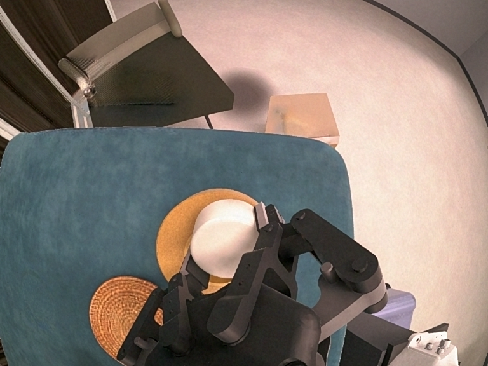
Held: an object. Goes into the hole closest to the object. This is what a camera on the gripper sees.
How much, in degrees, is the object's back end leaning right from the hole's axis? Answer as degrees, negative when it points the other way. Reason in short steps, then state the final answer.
Leading end at (229, 230)
20 mm back along its center line: (230, 246)
If it were straight, that would be at (229, 238)
The difference has a component of 1.8 px right
At about 1.45 px/mm, that's 1.8 / 1.45 = 1.2 mm
Its back end leans asin(1.2 / 20) = 3° that way, so its leading end points left
Answer: 3

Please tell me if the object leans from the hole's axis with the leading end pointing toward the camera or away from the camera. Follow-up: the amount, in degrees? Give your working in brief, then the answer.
Leading end at (229, 230)
20 mm back along its center line: (230, 246)
If it were straight, that would be at (229, 238)
The difference has a component of 8.0 px away from the camera
At about 1.35 px/mm, that's 8.0 / 1.35 = 5.9 mm
Its back end leans asin(5.9 / 20) = 17° that way, so its leading end points toward the camera
Answer: toward, 17°

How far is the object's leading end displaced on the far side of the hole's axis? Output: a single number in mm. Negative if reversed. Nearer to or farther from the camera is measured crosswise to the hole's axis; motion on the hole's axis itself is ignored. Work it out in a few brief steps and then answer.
Leading end at (229, 230), hole at (218, 257)
Gap along the axis ≈ 14.6 mm
Pushed straight in, it lands at (230, 225)
Its miss has a component of 33.0 px toward the camera
Scale that way ≈ 1.08 px/mm
Offset = 33.0 / 1.08 = 30.6 mm
Answer: -30.6

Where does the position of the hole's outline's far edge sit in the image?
(215, 283)

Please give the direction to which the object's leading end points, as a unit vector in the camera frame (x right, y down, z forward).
[-0.06, -0.37, 0.93]

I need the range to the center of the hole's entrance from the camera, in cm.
19.1 cm

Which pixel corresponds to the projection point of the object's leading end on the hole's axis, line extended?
(217, 264)
